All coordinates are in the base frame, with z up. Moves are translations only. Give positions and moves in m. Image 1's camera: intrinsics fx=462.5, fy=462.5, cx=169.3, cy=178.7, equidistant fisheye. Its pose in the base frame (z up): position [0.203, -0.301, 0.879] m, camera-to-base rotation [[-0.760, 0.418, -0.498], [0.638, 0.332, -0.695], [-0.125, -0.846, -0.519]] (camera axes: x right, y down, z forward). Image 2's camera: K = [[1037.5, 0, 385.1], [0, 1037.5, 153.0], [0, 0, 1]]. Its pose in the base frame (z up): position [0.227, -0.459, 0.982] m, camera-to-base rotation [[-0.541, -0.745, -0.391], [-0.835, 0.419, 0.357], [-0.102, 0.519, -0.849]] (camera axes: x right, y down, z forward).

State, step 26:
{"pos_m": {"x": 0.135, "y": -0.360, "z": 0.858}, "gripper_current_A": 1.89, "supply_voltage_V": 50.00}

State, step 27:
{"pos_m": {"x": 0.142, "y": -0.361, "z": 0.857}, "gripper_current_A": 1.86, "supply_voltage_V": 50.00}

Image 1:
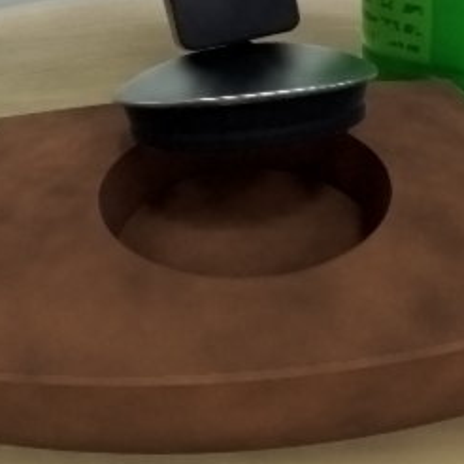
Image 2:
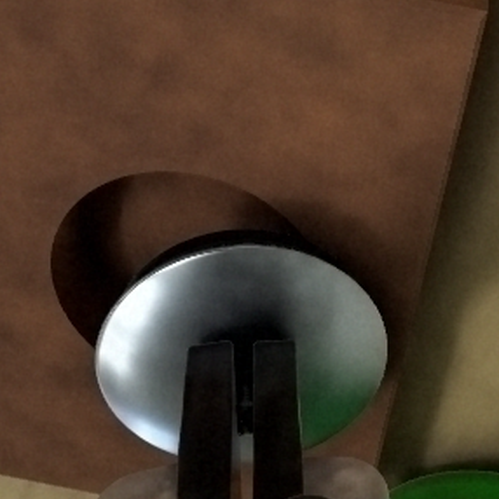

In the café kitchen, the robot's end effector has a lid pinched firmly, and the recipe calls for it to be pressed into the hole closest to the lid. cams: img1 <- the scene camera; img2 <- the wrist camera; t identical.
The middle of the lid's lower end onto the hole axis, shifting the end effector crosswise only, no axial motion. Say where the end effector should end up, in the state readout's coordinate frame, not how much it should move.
{"x": 0.152, "y": -0.354, "z": 0.857}
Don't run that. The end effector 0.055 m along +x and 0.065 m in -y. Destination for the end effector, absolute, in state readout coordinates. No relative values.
{"x": 0.197, "y": -0.426, "z": 0.857}
